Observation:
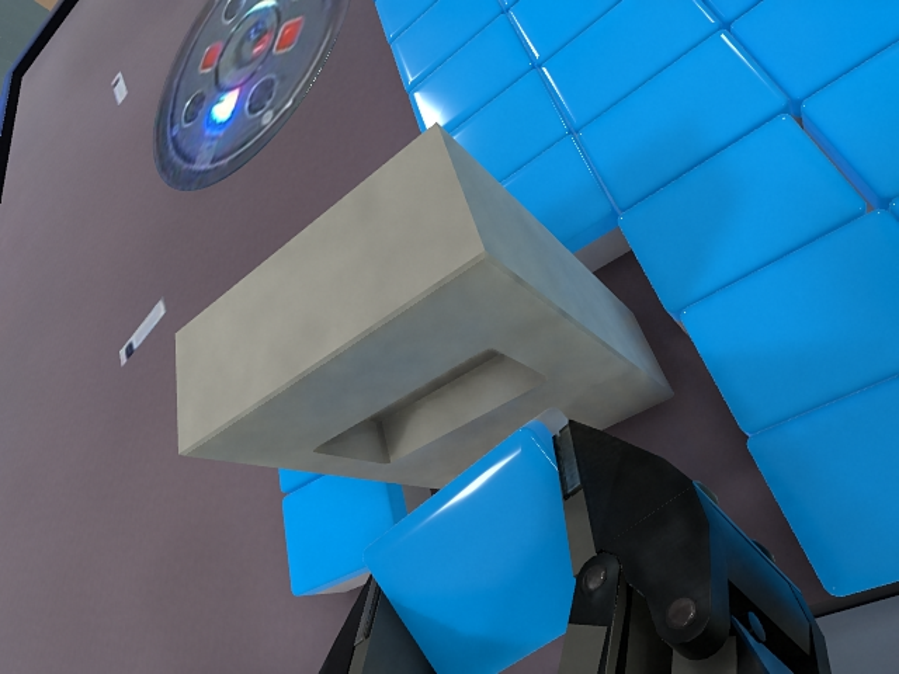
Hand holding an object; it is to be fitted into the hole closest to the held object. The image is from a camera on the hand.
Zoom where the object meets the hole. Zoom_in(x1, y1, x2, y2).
zoom_in(210, 154, 730, 674)
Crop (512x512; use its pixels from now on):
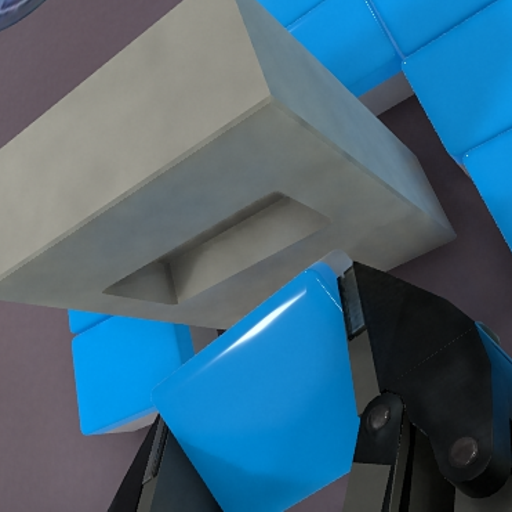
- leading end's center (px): [245, 317]
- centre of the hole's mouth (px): [217, 256]
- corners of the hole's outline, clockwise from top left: [97, 292], [275, 189], [336, 221], [175, 305]
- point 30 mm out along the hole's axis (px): [250, 381]
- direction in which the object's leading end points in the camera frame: [-0.60, -0.78, 0.21]
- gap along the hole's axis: 15.2 mm
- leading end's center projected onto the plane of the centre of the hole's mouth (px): [228, 259]
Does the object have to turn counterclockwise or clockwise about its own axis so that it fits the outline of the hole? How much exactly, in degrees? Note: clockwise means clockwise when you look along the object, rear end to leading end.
0 degrees
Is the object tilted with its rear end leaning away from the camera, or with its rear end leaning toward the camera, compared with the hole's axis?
away
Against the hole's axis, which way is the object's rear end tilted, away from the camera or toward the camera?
away
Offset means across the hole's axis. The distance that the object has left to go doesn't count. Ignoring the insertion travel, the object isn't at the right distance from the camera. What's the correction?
Bring it closer to the camera.
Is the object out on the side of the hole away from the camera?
Yes
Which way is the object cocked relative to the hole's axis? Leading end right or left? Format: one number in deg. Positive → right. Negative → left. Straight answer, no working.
-21
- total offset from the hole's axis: 4.5 mm
